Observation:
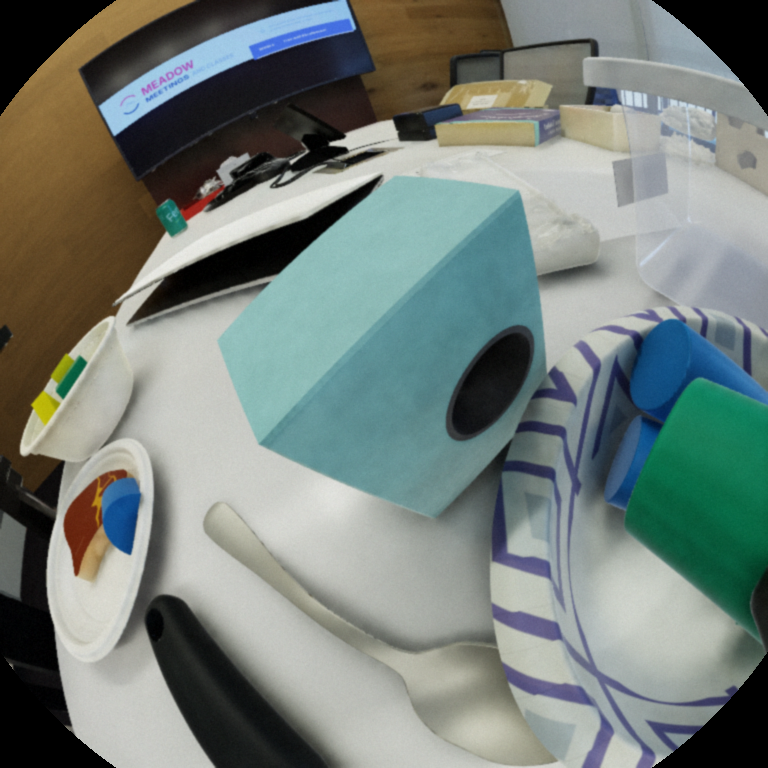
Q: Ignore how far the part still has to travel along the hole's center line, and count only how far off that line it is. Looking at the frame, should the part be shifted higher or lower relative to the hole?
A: Lower
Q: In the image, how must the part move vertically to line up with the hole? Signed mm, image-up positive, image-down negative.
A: -9.1 mm
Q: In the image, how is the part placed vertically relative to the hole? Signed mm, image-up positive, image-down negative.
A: +9.1 mm
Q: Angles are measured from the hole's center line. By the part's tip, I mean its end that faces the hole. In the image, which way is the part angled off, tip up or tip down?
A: Tip down
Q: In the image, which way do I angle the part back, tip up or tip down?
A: Tip up
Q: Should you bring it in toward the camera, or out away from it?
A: Out away from it
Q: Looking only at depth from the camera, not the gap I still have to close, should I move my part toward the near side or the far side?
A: Toward the far side.
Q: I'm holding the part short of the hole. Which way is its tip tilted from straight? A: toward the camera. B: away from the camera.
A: B
